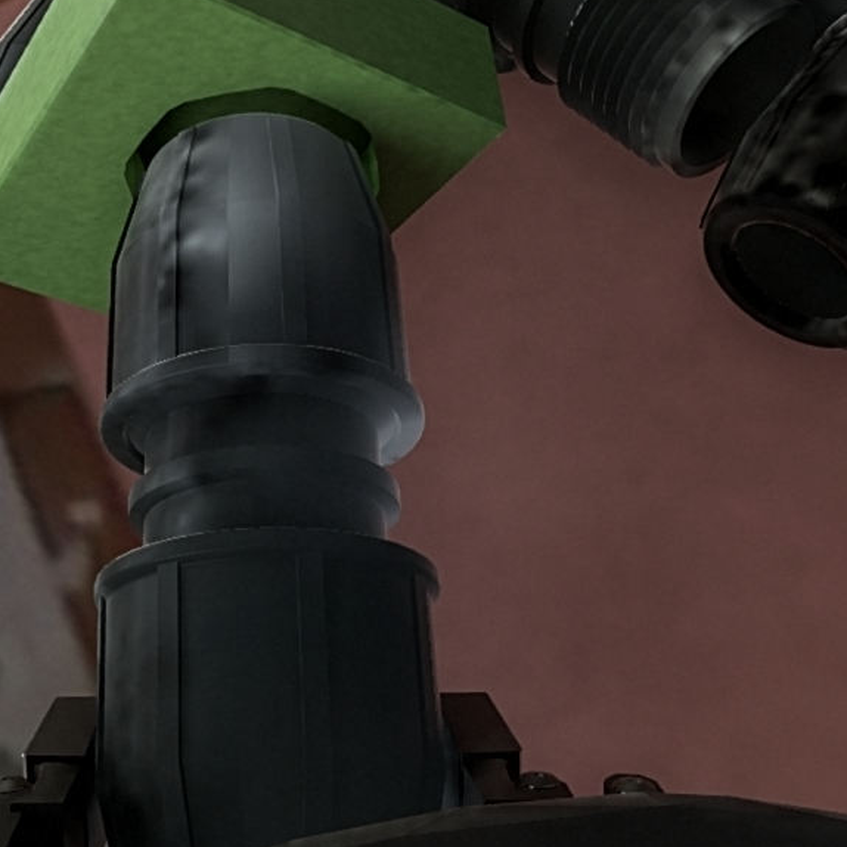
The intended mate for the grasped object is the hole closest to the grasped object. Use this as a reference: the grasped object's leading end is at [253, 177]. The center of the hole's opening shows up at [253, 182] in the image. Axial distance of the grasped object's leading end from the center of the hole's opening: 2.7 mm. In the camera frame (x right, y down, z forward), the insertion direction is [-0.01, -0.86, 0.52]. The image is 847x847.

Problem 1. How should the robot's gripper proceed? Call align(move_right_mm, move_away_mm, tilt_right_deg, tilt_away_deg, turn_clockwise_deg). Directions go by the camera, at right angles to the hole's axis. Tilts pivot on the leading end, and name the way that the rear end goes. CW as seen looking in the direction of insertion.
align(0.0, 4.2, 0, -5, 0)

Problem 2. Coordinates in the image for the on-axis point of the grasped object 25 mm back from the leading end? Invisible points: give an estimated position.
[257, 311]

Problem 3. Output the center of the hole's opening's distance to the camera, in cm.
20.2 cm

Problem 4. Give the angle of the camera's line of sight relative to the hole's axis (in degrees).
48.4

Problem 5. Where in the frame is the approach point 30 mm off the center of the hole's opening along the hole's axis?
[259, 331]

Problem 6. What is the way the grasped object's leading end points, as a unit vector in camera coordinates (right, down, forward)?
[-0.01, -0.90, 0.43]

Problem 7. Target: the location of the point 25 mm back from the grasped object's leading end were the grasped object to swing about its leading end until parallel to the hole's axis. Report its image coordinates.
[258, 303]

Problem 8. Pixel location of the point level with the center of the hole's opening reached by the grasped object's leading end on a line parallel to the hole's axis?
[252, 164]

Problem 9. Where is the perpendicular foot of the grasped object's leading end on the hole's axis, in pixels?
[253, 194]
